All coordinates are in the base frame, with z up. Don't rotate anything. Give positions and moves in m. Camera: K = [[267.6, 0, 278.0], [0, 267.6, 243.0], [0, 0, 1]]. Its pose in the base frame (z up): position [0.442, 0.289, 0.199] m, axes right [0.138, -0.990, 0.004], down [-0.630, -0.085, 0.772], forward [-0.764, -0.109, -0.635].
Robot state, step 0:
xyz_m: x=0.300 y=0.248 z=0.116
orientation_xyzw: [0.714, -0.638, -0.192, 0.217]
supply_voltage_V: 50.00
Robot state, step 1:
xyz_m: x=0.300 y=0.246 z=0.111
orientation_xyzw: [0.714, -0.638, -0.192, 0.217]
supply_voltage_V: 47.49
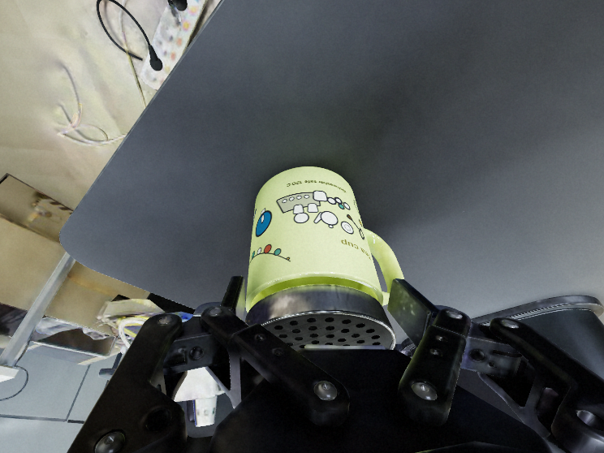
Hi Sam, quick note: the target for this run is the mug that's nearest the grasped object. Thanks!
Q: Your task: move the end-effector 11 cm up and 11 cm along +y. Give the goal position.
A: x=0.300 y=0.356 z=0.221

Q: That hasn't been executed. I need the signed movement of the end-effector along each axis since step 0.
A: x=0.000 y=-0.002 z=-0.005

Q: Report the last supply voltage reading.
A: 47.49 V
